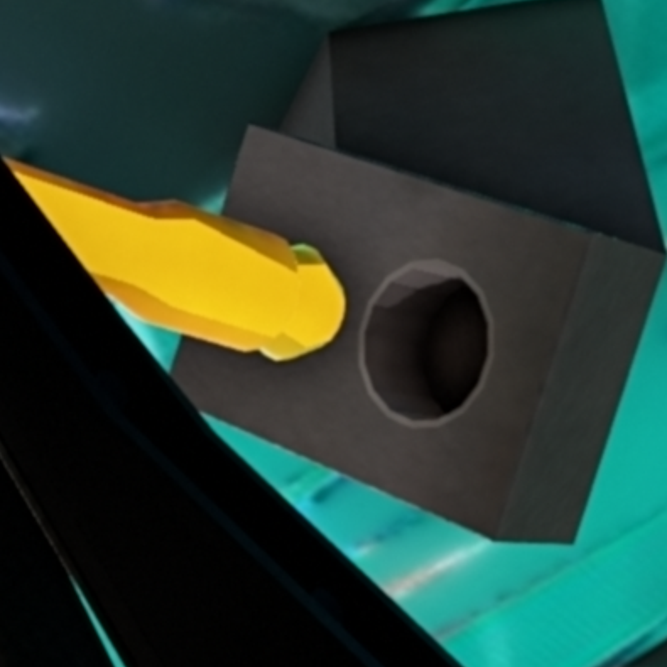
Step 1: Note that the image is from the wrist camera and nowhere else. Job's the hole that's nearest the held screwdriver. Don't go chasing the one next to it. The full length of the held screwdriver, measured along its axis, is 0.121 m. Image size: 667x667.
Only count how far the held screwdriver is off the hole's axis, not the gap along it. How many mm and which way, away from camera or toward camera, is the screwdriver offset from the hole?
4.5 mm away from the camera.

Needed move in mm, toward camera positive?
4.5 mm

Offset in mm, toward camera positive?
-4.5 mm

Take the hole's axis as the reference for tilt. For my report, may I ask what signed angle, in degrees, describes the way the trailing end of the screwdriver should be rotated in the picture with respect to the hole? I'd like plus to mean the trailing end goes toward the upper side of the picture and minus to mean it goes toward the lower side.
-5°

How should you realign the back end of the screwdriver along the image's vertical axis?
Tilt it down

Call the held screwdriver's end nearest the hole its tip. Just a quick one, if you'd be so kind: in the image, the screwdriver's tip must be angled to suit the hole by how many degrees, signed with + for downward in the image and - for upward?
-5°

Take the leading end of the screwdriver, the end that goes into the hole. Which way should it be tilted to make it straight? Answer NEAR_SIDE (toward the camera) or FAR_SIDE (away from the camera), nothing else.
FAR_SIDE

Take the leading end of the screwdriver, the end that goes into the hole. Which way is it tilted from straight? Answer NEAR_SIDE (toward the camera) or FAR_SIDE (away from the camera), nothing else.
NEAR_SIDE

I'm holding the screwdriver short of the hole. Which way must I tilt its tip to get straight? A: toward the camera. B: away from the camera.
B

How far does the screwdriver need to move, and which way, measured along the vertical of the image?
0.9 mm toward the bottom

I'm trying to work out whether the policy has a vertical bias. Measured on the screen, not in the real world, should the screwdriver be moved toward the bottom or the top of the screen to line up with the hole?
Bottom
